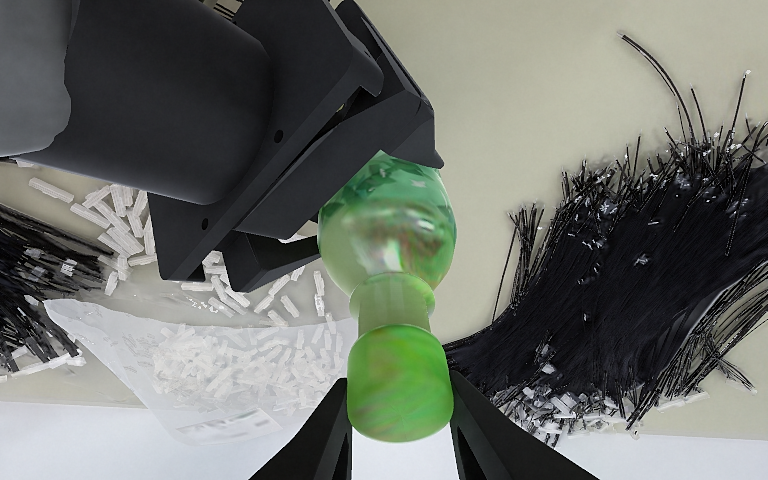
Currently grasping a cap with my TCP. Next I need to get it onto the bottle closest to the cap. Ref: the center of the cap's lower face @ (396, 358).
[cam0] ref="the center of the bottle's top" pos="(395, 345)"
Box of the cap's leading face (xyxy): [348, 322, 444, 390]
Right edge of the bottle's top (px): (432, 342)
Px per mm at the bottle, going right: 3.1
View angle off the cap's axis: 49°
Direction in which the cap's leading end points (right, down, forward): [-0.04, -0.51, 0.86]

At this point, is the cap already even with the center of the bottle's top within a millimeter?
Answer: No
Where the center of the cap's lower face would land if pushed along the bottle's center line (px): (395, 343)

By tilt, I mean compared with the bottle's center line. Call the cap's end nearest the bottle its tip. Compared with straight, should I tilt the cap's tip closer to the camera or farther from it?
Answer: Closer to the camera.

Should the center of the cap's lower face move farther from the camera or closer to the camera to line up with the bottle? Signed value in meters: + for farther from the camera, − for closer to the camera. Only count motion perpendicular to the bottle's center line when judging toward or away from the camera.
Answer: 0.001

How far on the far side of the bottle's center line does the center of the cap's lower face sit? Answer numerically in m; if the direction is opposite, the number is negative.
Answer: -0.001
